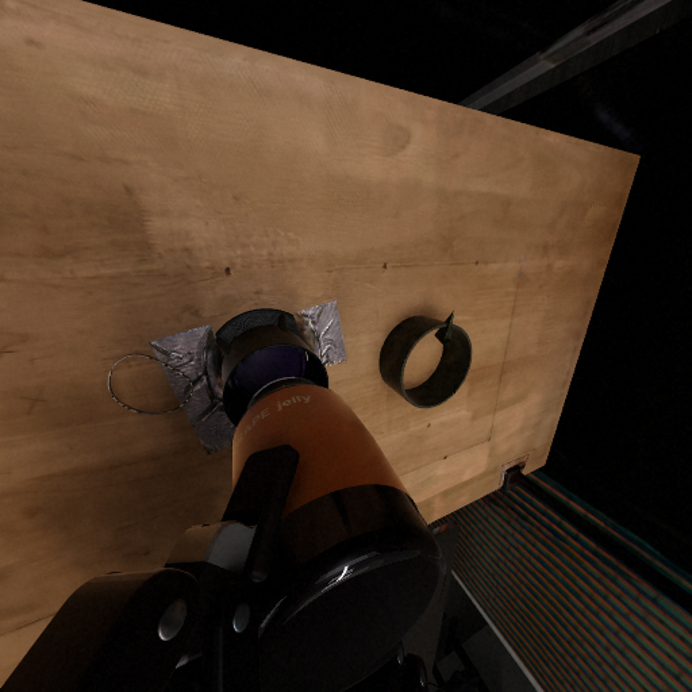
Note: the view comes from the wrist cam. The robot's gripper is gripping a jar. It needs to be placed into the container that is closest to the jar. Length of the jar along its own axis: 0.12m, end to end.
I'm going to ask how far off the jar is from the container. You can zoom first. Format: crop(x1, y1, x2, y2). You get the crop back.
crop(100, 292, 500, 692)
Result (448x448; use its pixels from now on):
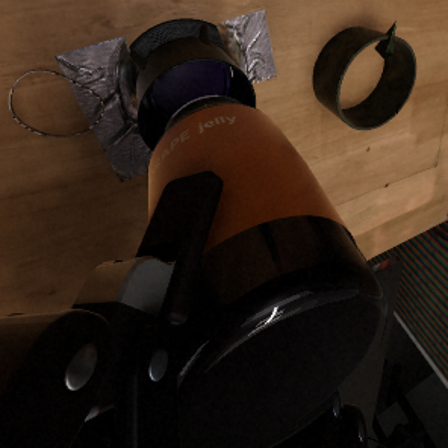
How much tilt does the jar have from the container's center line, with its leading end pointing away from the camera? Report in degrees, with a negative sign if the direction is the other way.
-0.9
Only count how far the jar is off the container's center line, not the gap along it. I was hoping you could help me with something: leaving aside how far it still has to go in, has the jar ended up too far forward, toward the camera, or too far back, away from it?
back
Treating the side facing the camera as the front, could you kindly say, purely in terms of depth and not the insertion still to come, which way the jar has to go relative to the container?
Toward the front
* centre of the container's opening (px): (201, 113)
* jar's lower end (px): (211, 135)
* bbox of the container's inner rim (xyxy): [140, 61, 254, 161]
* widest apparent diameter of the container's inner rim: 116 px
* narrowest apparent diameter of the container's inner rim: 97 px
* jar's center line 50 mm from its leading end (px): (228, 195)
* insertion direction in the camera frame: [-0.41, -0.30, 0.86]
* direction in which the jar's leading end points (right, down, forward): [-0.36, -0.34, 0.87]
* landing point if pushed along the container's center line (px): (203, 117)
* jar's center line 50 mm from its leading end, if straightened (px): (234, 191)
